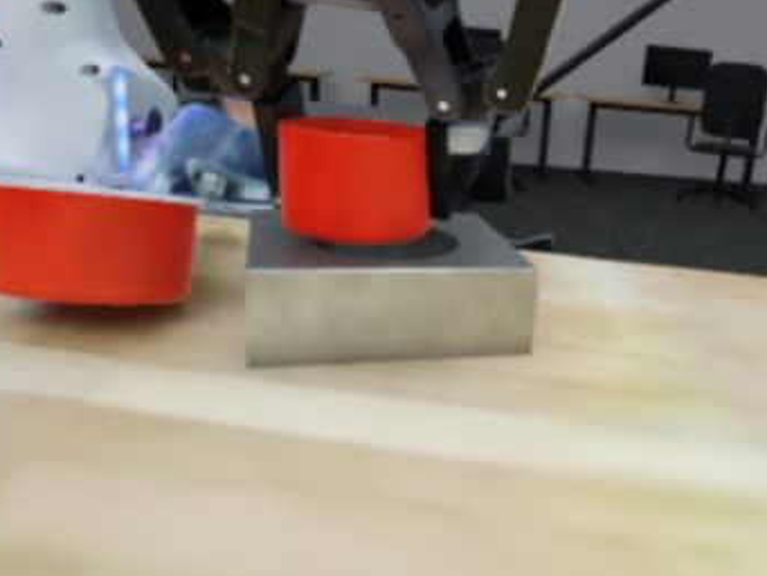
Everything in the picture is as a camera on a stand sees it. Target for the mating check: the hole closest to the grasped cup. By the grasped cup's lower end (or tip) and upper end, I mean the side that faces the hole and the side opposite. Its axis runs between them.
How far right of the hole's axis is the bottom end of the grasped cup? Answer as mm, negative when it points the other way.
-10

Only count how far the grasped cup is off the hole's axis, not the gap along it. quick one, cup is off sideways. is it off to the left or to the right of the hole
to the left
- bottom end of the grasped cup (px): [357, 227]
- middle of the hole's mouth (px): [384, 238]
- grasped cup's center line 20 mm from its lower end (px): [359, 170]
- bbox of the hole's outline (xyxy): [307, 220, 459, 260]
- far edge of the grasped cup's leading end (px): [358, 212]
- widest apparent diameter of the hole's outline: 153 px
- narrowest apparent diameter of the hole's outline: 39 px
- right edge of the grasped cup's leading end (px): [427, 231]
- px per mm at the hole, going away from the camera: 0.7
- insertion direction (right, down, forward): [-0.09, 0.96, 0.28]
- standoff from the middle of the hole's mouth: 4 mm
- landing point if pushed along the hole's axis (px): [356, 237]
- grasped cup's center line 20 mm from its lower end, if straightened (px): [358, 170]
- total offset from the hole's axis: 10 mm
